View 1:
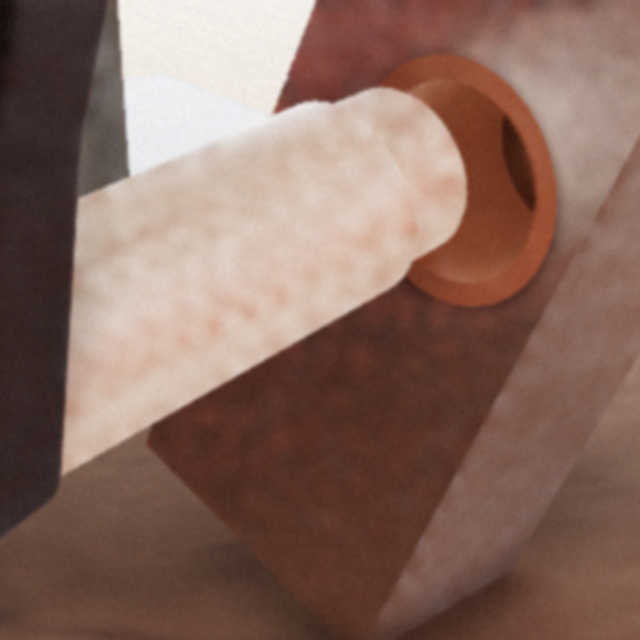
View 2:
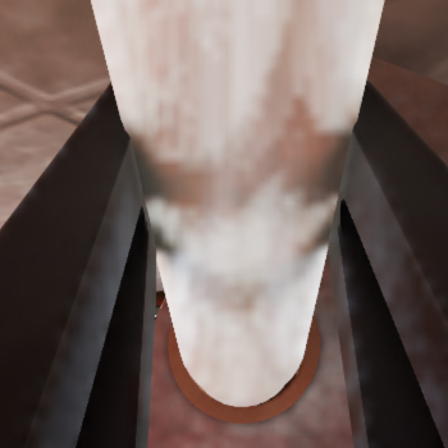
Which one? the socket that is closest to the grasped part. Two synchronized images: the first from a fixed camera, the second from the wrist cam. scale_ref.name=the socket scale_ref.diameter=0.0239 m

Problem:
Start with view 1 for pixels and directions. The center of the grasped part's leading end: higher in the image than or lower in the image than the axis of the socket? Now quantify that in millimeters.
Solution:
Higher, 3.3 mm
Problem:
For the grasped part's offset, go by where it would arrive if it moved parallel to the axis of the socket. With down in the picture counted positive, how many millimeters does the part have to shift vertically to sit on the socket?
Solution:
3.3 mm
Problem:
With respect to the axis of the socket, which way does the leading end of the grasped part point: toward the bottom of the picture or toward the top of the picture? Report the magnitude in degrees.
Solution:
Up, 8°
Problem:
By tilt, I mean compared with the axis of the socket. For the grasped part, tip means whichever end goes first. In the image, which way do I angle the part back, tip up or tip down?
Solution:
Tip down
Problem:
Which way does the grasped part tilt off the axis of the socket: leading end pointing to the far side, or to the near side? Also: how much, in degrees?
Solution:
Near side, 7°
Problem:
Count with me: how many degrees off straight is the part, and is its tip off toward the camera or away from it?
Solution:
7 degrees, toward the camera.
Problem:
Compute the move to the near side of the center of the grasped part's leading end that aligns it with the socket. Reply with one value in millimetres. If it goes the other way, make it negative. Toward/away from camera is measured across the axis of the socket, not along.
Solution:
-1.2
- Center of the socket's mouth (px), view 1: (453, 183)
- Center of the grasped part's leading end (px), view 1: (407, 166)
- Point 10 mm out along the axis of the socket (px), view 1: (398, 199)
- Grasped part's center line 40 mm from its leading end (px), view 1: (133, 302)
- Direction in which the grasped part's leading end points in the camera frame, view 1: [0.63, -0.45, 0.64]
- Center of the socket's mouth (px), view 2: (243, 342)
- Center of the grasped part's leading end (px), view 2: (242, 355)
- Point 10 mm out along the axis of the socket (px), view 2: (240, 334)
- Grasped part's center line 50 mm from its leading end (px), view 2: (241, 236)
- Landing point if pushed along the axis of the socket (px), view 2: (245, 361)
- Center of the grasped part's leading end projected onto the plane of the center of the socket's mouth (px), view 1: (452, 153)
